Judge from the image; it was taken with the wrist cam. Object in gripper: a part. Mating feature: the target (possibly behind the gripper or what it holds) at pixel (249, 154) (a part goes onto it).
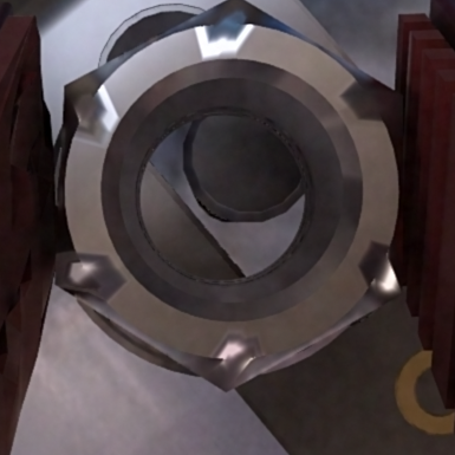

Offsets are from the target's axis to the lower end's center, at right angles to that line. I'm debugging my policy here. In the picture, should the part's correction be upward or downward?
Upward
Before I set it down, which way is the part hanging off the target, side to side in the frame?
Left
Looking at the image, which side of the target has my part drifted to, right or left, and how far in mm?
Left, 3 mm
